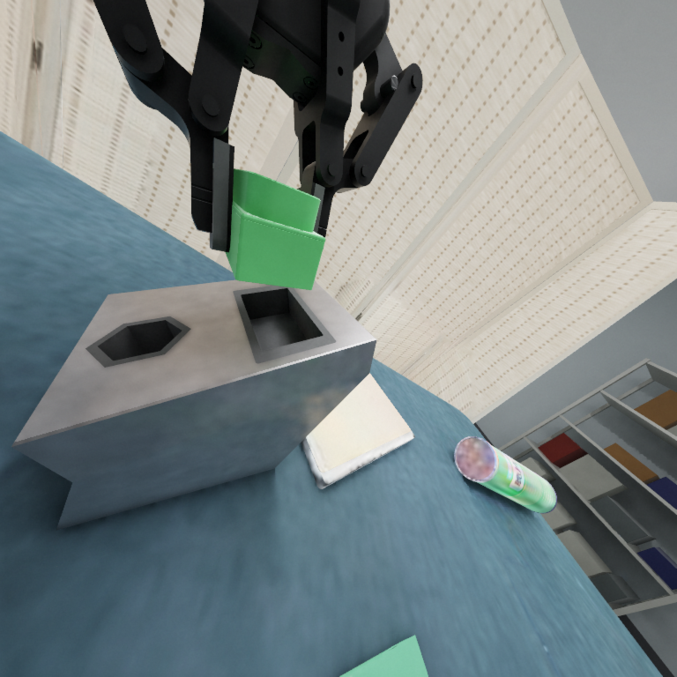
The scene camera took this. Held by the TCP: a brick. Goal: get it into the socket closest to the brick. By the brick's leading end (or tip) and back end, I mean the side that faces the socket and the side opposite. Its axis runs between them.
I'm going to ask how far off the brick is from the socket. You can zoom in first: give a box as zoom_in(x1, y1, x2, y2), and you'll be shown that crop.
zoom_in(150, 130, 450, 430)
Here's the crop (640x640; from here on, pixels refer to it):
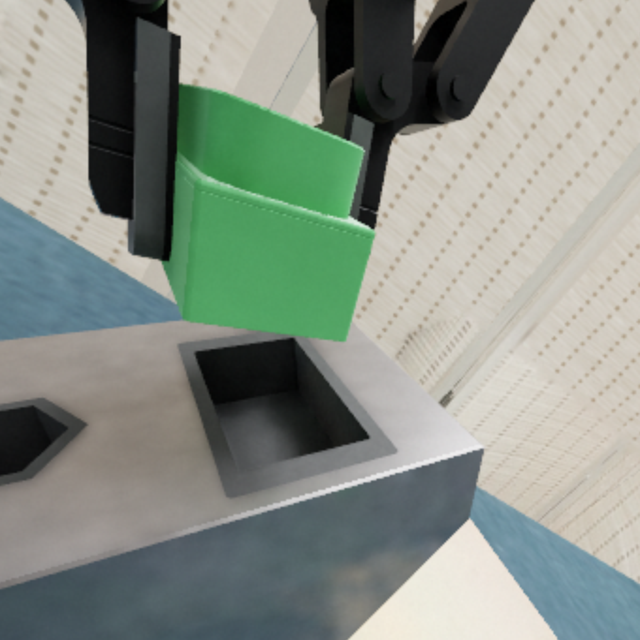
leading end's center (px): (237, 281)
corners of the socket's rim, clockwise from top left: (193, 351), (293, 337), (371, 438), (238, 472)
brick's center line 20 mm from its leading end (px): (249, 191)
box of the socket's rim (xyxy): [193, 337, 371, 472]
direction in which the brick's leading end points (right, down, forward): [-0.31, 0.83, 0.47]
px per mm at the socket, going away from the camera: 1.8
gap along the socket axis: 31.5 mm
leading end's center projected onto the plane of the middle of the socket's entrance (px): (253, 393)
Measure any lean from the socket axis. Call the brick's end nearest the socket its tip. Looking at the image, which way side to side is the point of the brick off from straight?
Left
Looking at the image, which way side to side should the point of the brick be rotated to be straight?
Right
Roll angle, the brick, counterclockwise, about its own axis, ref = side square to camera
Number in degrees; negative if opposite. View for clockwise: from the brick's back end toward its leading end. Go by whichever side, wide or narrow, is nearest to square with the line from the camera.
14
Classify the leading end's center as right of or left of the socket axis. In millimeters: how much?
5.1 mm left
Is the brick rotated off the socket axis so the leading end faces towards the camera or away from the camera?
towards
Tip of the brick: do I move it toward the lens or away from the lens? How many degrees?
Away from the lens, 3°
